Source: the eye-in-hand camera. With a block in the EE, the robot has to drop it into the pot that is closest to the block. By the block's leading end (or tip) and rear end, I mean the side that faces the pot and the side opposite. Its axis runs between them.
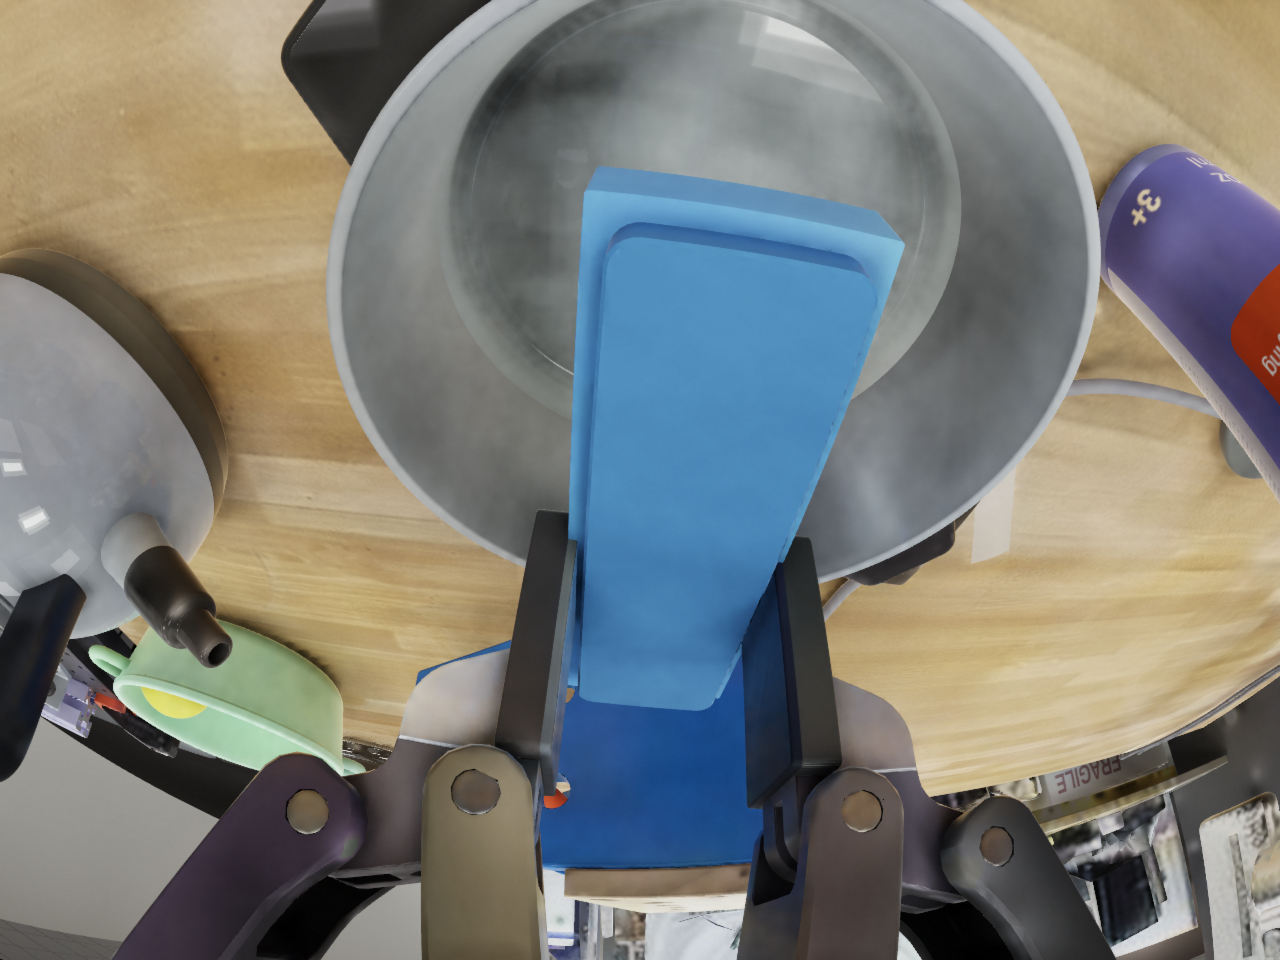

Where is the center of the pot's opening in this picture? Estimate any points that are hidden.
(738, 384)
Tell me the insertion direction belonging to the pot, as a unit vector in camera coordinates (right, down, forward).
[-0.01, -0.74, 0.67]
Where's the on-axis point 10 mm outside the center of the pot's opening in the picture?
(747, 429)
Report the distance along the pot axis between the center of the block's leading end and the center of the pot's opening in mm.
10.5 mm
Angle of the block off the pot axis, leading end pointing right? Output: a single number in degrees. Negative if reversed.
3
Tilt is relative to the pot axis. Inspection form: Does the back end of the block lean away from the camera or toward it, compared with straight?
The back end leans 5° toward the camera.
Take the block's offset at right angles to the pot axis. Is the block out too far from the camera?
Yes
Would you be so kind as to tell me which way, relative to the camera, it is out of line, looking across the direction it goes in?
Away from the camera
